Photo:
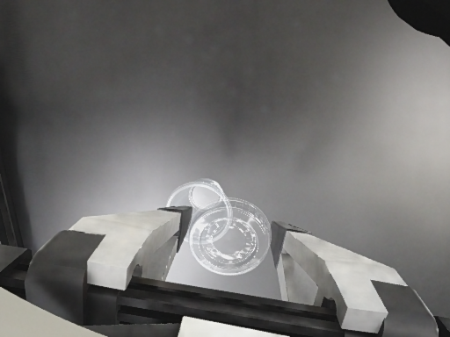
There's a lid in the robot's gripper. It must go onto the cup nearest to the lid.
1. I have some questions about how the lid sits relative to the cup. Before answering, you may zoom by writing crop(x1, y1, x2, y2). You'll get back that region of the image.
crop(140, 80, 360, 300)
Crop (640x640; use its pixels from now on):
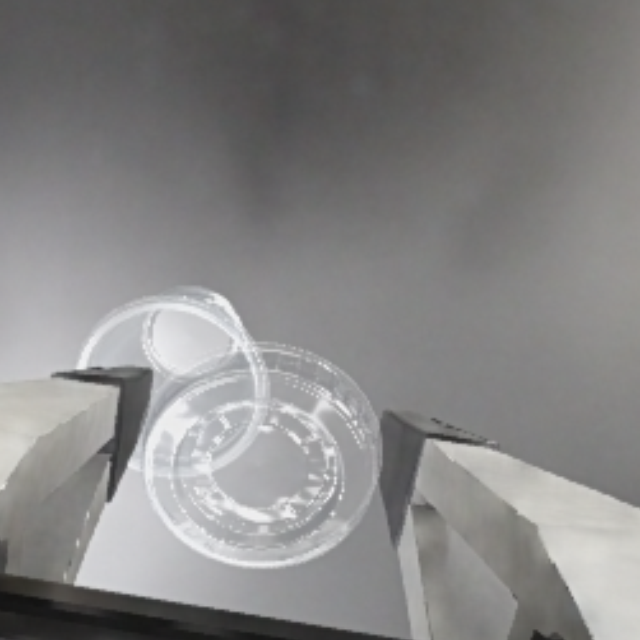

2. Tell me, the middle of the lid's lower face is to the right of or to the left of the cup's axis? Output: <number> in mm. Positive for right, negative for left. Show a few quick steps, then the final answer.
Leading end at (259, 453), cup at (169, 391)
Gap along the axis ≈ 22.2 mm
Pushed straight on, it lands at (264, 403)
Its miss has a component of 95.0 px right
Scale that way ≈ 4.57 px/mm
Offset = 95.0 / 4.57 = 20.8 mm
Final answer: +20.8

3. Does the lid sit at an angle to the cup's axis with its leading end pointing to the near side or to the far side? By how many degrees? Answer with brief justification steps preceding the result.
If it were straight, the lid would be seen about 29° from end-on
It's seen about 33° from end-on
Its back end leans 33 - 29 = 4° to the far side, so its leading end points to the near side
Final answer: 4° to the near side

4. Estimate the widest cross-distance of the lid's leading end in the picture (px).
244

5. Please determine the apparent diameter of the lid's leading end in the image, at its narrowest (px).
210

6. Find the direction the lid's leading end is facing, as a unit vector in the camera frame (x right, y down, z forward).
[0.06, -0.34, 0.94]

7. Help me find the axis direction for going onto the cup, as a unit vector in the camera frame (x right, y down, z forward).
[0.07, -0.27, 0.96]

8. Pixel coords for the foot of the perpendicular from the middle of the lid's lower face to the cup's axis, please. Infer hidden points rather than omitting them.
(152, 439)

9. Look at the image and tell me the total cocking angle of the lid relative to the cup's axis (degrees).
5
